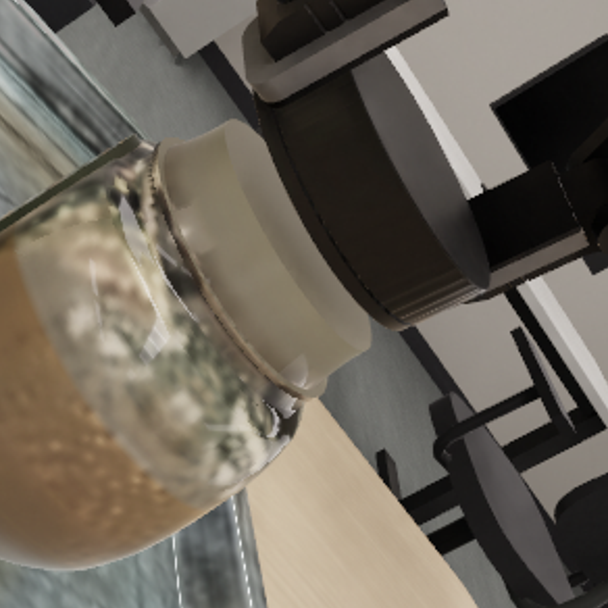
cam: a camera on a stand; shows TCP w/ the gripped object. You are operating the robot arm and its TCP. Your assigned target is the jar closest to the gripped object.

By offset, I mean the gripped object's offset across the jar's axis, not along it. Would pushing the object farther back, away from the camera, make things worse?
Yes

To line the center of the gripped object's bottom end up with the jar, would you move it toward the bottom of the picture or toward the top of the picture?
down

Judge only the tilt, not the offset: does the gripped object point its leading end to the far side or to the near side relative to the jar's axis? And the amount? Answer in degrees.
far side, 5°

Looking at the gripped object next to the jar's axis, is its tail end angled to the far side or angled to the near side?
near side

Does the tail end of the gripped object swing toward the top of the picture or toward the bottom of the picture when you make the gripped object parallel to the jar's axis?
up

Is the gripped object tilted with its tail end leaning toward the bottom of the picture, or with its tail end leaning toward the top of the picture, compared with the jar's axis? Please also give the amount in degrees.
down, 4°
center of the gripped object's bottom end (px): [334, 192]
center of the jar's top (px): [301, 232]
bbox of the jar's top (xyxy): [224, 118, 371, 350]
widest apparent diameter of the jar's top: 267 px
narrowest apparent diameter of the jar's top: 57 px
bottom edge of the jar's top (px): [371, 347]
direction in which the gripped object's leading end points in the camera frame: [-0.84, 0.44, 0.30]
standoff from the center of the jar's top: 10 mm
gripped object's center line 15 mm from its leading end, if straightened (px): [396, 154]
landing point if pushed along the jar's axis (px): [296, 215]
